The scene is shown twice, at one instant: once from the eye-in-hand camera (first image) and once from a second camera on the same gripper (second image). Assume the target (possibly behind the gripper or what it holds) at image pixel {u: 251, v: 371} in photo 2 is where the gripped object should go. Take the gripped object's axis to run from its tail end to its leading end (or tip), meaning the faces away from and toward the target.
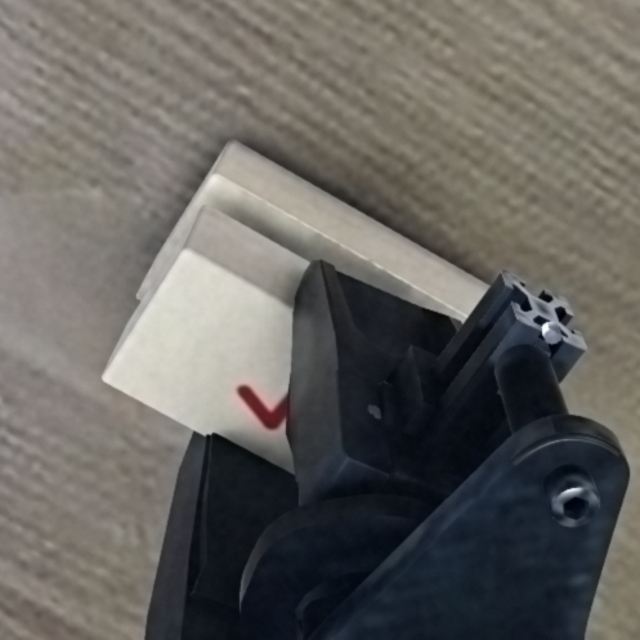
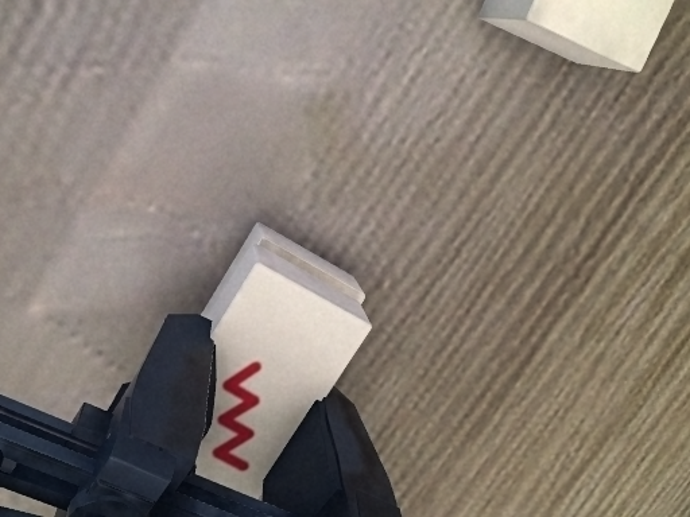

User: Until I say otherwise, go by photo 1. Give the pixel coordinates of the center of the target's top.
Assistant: x=324, y=323

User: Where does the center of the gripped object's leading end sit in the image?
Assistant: x=316, y=351

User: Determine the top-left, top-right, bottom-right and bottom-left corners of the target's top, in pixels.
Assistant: x=211, y=168, x=523, y=347, x=429, y=467, x=132, y=299

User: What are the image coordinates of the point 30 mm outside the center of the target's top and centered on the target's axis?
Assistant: x=298, y=438

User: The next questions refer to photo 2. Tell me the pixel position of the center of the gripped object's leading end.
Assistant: x=241, y=377

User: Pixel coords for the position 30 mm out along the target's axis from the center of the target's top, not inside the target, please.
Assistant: x=262, y=434

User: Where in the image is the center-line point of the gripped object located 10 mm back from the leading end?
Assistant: x=243, y=397

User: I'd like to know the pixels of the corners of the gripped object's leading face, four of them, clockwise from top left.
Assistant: x=252, y=241, x=361, y=301, x=230, y=500, x=121, y=453

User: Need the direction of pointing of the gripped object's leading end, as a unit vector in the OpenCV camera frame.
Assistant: [-0.17, -0.30, 0.94]

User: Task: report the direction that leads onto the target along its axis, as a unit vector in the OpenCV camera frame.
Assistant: [-0.19, -0.29, 0.94]

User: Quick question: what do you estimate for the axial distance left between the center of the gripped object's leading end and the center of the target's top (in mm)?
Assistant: 4.3 mm

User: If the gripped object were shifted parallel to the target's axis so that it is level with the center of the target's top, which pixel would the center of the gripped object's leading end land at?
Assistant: x=239, y=369

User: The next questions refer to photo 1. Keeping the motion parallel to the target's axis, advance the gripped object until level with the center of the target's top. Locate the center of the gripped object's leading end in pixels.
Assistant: x=320, y=336

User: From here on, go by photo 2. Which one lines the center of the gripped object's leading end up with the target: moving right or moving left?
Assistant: right

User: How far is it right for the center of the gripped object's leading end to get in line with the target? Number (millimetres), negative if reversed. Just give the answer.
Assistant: 2.6

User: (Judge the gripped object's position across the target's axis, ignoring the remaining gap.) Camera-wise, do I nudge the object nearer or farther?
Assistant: farther

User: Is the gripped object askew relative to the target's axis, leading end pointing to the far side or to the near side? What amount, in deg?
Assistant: near side, 0.6°

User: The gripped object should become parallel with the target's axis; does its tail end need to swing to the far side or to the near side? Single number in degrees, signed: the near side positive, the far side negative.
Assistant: 0.6
